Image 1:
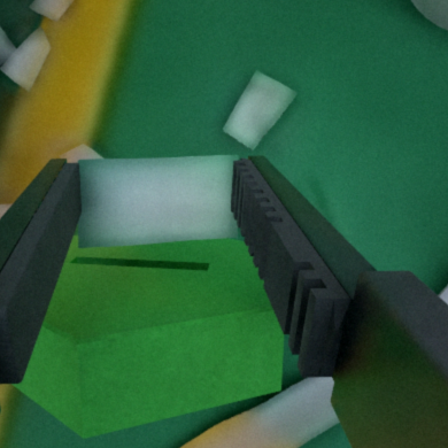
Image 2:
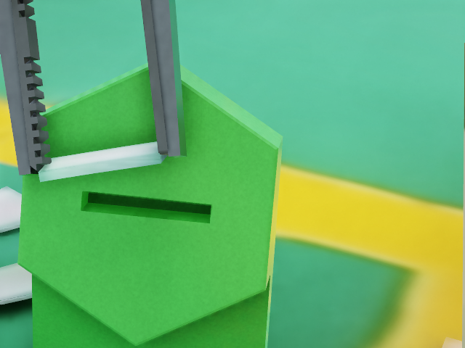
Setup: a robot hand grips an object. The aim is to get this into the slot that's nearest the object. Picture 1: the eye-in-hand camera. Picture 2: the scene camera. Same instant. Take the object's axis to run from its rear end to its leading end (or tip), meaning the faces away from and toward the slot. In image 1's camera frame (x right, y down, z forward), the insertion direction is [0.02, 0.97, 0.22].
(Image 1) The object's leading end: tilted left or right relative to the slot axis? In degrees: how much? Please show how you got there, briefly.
Leading end at [158, 243]
20 mm back along its center line: [155, 159]
If it were straight, that would be at [156, 160]
The difference has a component of 0.7 px left
At about 4.33 px/mm, that's 0.7 / 4.33 = 0.2 mm
Its rear end leans asin(0.2 / 20) = 1° that way, so its leading end points right
So: Right, 1 degree
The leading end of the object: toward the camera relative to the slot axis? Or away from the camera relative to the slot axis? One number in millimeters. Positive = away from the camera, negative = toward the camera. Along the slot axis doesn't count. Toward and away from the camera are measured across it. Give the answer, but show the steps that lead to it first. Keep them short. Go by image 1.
Image 1: leading end at [158, 243], slot at [138, 263]
Image 2: leading end at [111, 153], slot at [145, 207]
Let g be the gap along the axis, d the offset away from image 1's camera, and s the offset to the right in image 1
s ≈ 5.4 mm
In image 1 it looks 4.5 mm out along the axis: 0.95 g + 0.32 d - 0.01 s = 4.5
In image 2 it looks -18.0 mm across the axis (right is positive): 0.68 d - 0.73 s = -18.0
Solving: g = 11.8 mm, d = -20.7 mm
So: -20.7
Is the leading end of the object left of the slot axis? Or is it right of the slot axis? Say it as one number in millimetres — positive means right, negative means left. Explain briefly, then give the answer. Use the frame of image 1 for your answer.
Leading end at [158, 243], slot at [138, 263]
Gap along the axis ≈ 11.9 mm
Pushed straight in, it lands at [159, 289]
Its miss has a component of 19.9 px right
Scale that way ≈ 3.7 px/mm
Offset = 19.9 / 3.7 = 5.4 mm
So: 5.4
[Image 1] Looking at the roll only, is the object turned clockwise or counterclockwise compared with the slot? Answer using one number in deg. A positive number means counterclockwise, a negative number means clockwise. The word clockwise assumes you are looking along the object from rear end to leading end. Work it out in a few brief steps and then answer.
Across its leading end, its midline runs from [79, 246] to [236, 240]
Matched to the slot, that would run from [84, 241] to [238, 245]
So it's rolled about 14° counterclockwise
So: 14
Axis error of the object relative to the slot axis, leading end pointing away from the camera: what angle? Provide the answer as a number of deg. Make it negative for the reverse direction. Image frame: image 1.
-1
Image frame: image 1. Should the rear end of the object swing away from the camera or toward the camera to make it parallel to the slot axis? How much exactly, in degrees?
Toward, 1 degree
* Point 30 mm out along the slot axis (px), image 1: [135, 160]
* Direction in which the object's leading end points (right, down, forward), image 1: [0.03, 0.98, 0.20]
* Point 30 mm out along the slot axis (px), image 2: [131, 228]
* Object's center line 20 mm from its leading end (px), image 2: [101, 167]
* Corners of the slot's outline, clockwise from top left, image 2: [82, 190], [211, 204], [209, 224], [80, 210]
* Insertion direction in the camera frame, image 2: [0.10, -0.20, 0.98]
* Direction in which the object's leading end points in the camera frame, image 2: [0.08, -0.22, 0.97]
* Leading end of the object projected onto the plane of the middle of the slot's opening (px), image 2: [118, 146]
